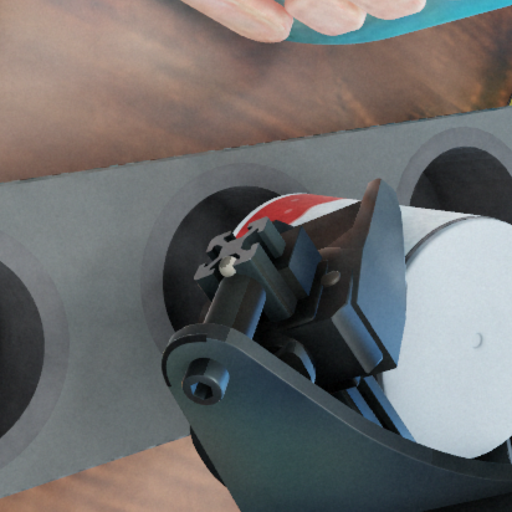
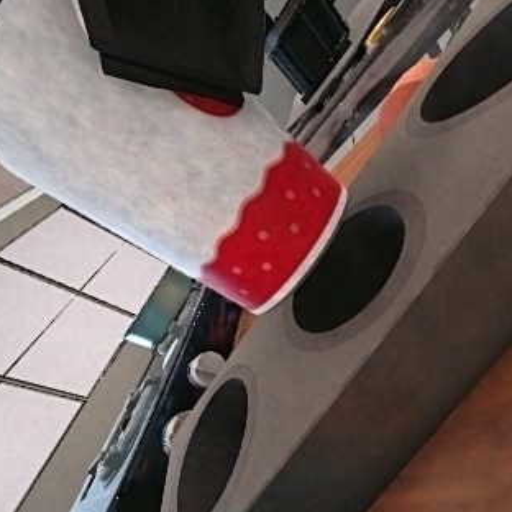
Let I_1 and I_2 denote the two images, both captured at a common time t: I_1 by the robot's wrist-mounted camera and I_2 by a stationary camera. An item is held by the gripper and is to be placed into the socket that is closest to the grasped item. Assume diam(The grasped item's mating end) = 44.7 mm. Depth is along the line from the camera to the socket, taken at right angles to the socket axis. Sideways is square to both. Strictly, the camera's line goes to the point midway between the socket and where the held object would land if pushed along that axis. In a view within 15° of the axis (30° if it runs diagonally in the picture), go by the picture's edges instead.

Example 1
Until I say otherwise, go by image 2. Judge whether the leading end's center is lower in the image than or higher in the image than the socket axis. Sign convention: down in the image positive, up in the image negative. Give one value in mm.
4.2
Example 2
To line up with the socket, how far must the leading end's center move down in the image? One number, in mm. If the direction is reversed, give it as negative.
-4.2
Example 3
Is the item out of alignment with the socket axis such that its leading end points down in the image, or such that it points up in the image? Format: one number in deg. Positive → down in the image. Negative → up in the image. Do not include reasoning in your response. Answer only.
0
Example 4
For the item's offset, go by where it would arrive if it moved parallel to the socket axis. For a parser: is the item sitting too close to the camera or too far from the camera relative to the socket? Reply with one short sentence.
It is too far from the camera.
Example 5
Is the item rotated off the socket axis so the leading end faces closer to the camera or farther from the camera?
closer
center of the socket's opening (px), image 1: (247, 279)
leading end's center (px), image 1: (292, 286)
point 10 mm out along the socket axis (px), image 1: (269, 281)
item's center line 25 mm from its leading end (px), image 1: (358, 305)
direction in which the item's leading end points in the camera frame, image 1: [-0.53, -0.10, 0.85]
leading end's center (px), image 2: (296, 252)
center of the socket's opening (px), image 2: (338, 266)
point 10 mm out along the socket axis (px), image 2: (315, 248)
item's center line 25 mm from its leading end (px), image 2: (222, 196)
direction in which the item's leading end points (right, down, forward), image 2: [0.77, 0.52, 0.37]
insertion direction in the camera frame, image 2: [0.75, 0.47, 0.47]
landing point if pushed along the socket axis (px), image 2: (328, 275)
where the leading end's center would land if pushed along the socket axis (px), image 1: (262, 282)
